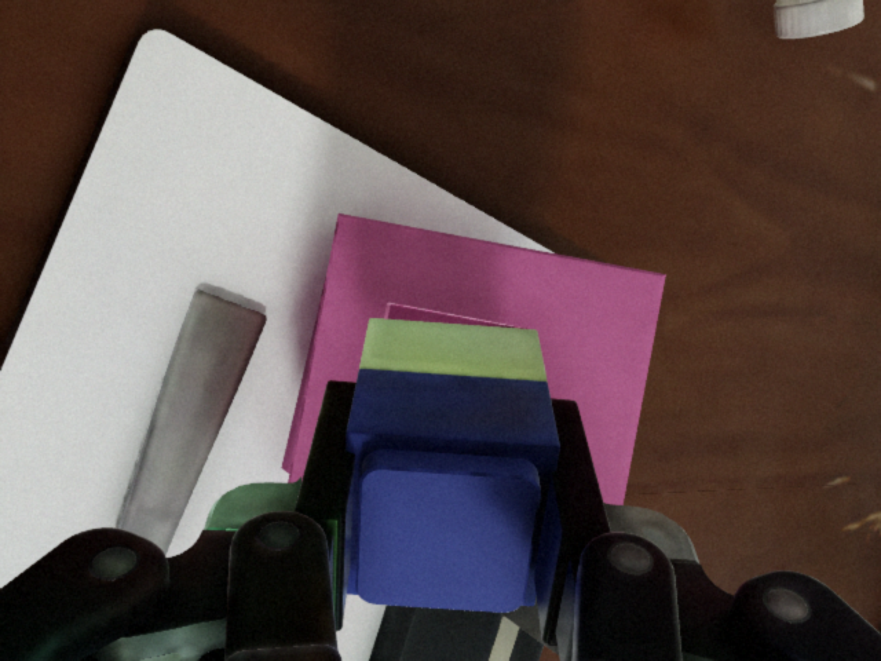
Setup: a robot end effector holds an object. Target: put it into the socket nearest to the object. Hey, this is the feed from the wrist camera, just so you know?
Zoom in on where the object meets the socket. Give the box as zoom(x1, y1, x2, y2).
zoom(280, 230, 670, 620)
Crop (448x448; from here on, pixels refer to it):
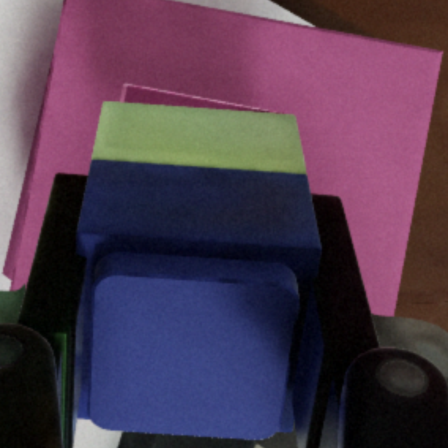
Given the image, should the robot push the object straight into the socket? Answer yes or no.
No. Swing the object's back end 26.5° toward the top of the picture, pivoting on its leading end. Twist it 6.2° clockwise, as seen from its back end. Then push it straight in.
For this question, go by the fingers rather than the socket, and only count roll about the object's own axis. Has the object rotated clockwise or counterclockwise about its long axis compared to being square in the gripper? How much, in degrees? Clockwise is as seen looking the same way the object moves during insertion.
counterclockwise, 1.1°
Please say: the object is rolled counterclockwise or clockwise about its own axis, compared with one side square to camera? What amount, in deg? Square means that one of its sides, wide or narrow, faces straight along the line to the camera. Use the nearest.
clockwise, 3.7°
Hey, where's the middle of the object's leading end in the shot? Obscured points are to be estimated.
(192, 190)
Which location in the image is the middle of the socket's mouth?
(189, 180)
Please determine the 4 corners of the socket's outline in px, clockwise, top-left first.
(123, 82), (286, 113), (255, 277), (92, 246)
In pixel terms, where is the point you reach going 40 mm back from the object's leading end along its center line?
(190, 342)
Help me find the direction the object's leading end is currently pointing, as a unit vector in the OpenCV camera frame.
[0.01, -0.44, 0.90]
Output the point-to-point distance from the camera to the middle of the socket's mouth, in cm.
19.5 cm
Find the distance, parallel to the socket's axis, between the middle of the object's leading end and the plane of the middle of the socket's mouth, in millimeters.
Unclear when looking along the axis: probably 19 to 39 mm. A look from the side would settle it.
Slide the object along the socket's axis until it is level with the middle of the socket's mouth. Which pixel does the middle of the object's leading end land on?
(191, 180)
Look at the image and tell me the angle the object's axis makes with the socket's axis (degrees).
26.5°
